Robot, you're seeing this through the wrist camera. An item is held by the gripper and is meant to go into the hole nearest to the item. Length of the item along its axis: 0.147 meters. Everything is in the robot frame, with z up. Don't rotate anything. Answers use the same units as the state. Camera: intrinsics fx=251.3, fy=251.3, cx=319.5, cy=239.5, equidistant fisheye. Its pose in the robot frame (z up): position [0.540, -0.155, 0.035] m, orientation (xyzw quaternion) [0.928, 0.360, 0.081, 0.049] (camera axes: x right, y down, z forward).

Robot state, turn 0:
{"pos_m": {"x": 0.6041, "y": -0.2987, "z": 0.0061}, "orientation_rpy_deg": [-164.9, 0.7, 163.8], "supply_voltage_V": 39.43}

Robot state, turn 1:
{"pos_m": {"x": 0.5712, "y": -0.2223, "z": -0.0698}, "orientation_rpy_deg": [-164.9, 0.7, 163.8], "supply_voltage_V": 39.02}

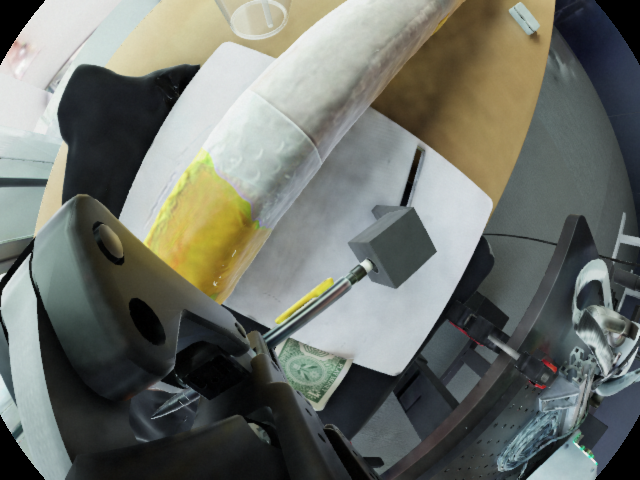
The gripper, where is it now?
{"x": 0.5712, "y": -0.2223, "z": -0.0698}
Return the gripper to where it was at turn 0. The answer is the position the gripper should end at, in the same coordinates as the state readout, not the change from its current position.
{"x": 0.6041, "y": -0.2987, "z": 0.0061}
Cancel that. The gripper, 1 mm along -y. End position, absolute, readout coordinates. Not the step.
{"x": 0.5712, "y": -0.2233, "z": -0.0698}
